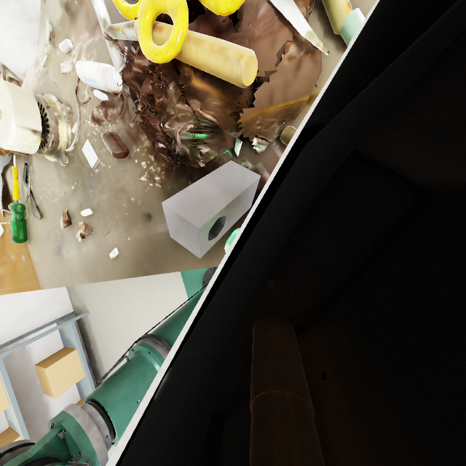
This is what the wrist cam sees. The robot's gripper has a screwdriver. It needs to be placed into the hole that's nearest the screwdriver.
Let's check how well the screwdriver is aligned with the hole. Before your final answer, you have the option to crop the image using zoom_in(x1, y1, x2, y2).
zoom_in(170, 180, 270, 280)
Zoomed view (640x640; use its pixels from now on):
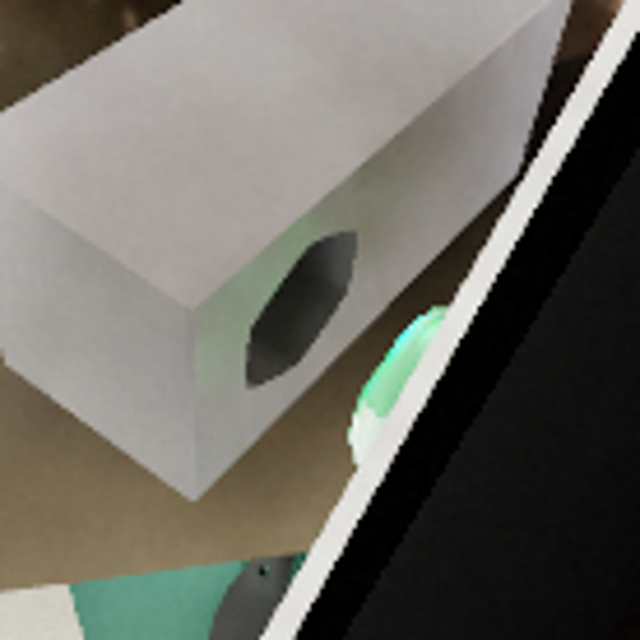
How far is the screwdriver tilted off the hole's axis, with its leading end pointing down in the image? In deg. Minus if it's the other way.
-1
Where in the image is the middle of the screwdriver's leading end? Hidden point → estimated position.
x=389, y=368
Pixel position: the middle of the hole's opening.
x=303, y=309
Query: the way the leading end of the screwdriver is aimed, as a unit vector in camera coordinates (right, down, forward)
[-0.81, -0.54, 0.22]
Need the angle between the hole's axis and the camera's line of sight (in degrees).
70
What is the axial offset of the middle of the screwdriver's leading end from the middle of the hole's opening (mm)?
14
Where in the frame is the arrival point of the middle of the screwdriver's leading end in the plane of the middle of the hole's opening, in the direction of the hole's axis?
x=303, y=312
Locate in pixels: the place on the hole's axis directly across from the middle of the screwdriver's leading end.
x=389, y=365
